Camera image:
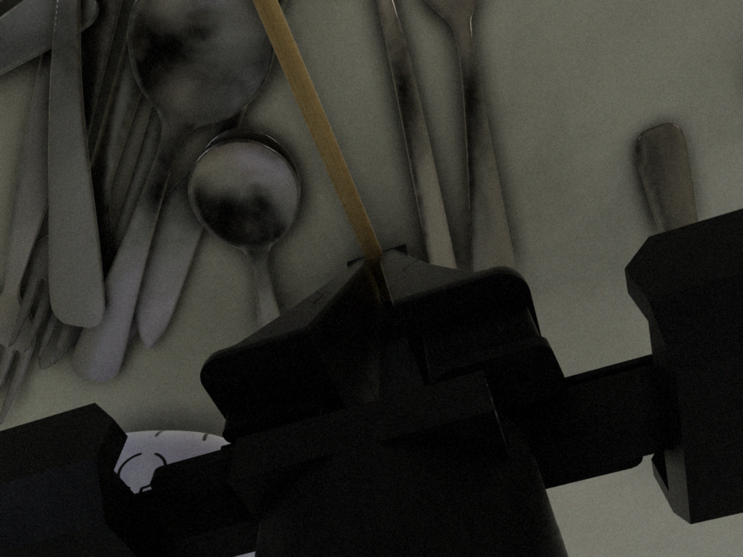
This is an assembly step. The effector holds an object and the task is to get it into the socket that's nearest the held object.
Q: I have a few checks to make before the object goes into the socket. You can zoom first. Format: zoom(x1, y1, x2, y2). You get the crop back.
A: zoom(340, 240, 440, 340)
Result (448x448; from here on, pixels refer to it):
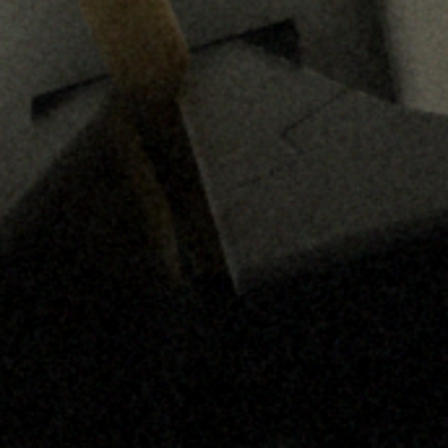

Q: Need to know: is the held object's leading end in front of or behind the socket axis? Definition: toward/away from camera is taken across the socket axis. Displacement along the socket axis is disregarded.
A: behind

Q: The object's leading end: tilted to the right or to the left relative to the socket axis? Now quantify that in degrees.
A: 2° right

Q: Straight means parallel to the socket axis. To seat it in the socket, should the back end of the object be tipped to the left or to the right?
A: right

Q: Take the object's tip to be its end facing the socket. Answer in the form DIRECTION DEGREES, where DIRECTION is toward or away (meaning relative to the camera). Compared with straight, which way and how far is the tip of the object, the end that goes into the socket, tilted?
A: away 6

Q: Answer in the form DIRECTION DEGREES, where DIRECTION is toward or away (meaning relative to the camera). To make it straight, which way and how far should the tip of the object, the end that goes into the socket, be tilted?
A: toward 6
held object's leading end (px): (230,250)
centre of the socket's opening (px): (236,267)
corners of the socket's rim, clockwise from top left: (185,252), (281,224), (289,282), (190,310)
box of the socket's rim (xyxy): [185, 224, 289, 310]
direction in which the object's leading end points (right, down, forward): [0.32, 0.73, 0.60]
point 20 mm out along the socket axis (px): (156,56)
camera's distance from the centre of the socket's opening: 20.9 cm

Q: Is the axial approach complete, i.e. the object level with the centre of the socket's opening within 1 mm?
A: yes
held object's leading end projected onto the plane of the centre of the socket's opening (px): (232,255)
